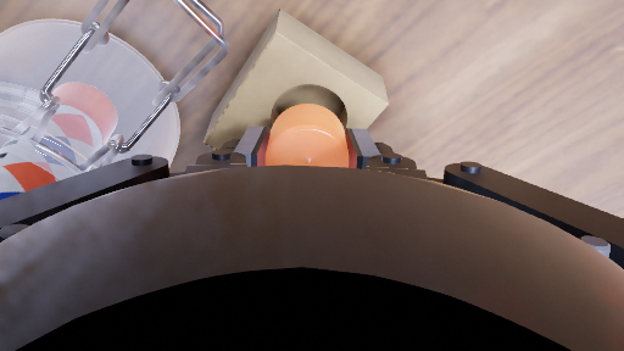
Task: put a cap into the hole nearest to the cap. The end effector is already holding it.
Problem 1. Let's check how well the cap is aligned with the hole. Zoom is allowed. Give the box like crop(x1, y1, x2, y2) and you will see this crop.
crop(230, 70, 400, 240)
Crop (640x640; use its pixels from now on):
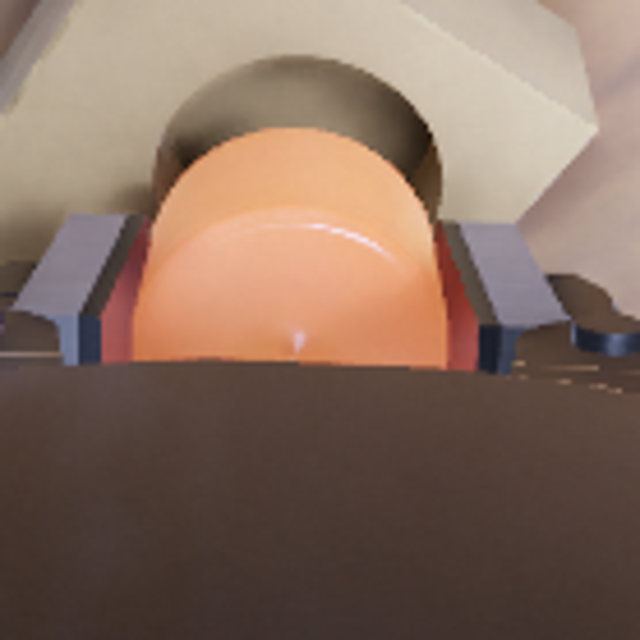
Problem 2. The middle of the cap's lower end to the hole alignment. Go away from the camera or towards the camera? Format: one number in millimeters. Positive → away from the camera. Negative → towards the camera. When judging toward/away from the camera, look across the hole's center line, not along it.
-3.8
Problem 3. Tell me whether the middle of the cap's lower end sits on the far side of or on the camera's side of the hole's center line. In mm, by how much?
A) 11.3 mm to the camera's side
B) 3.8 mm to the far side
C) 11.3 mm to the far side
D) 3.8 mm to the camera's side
B
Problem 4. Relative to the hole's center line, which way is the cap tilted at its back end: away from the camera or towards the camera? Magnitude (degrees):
Towards, 15°
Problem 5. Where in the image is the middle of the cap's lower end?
(292, 266)
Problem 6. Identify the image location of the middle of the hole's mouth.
(297, 185)
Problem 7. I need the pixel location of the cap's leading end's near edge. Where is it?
(296, 127)
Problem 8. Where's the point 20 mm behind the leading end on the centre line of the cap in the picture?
(290, 341)
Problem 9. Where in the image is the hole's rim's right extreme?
(442, 190)
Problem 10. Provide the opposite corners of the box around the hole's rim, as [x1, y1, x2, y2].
[153, 55, 442, 303]
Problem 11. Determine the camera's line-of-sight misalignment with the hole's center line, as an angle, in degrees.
31°
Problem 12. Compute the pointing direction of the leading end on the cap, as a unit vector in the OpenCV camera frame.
[0.00, -0.39, 0.92]
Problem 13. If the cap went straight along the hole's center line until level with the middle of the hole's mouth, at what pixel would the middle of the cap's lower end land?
(293, 218)
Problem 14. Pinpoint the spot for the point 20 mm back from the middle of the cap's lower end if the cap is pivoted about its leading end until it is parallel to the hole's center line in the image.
(287, 395)
